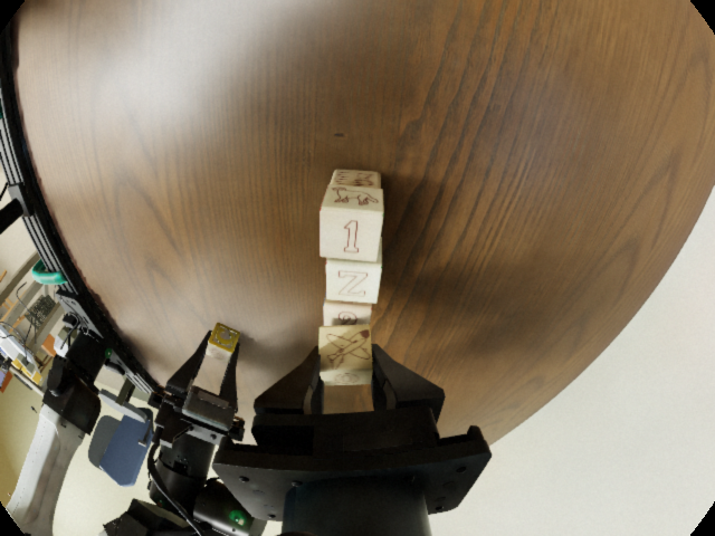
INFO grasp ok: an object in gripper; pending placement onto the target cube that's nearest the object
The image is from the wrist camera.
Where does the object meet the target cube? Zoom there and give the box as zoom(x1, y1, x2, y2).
zoom(290, 280, 410, 400)
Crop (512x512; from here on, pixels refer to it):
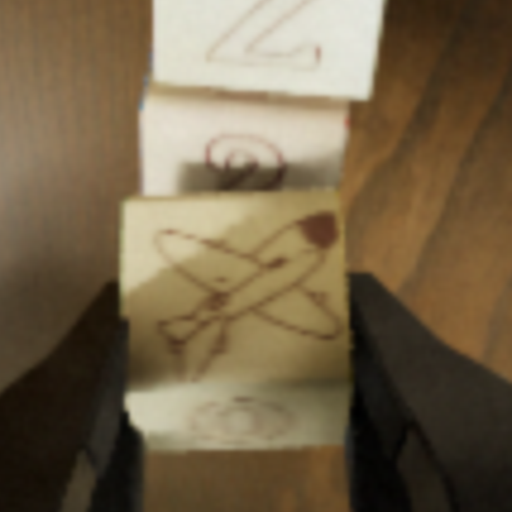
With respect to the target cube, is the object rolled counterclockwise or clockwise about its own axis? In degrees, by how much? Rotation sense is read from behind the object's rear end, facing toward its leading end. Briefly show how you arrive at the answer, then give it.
Across its leading end, its midline runs from [134, 237] to [336, 230]
Matched to the target cube, that would run from [134, 233] to [335, 233]
So it's rolled about 4° counterclockwise
Final answer: 4° counterclockwise
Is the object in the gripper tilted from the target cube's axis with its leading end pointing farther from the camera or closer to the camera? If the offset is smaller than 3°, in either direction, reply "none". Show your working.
If it were straight, the object would be seen about 54° from end-on
It's seen about 63° from end-on
Its rear end leans 63 - 54 = 9° farther from the camera, so its leading end points closer to the camera
Final answer: Closer
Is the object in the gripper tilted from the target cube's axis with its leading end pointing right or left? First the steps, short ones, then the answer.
Leading end at [235, 234]
20 mm back along its center line: [238, 357]
If it were straight, that would be at [223, 346]
The difference has a component of 16.5 px right
At about 7.07 px/mm, that's 16.5 / 7.07 = 2.3 mm
Its rear end leans asin(2.3 / 20) = 7° that way, so its leading end points left
Final answer: Left
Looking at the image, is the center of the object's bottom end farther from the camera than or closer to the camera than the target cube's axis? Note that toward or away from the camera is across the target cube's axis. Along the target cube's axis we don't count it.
Farther
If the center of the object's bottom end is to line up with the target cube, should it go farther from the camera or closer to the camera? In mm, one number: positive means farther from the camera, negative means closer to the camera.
-6.2
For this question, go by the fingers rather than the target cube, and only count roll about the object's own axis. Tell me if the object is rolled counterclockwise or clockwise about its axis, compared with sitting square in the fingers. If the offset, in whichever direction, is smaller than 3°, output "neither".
neither
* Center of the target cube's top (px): [240, 182]
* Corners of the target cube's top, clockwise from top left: [138, 107], [351, 127], [332, 247], [142, 230]
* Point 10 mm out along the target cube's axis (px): [234, 235]
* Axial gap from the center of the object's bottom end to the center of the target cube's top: 5.2 mm
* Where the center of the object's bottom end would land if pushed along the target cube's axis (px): [238, 207]
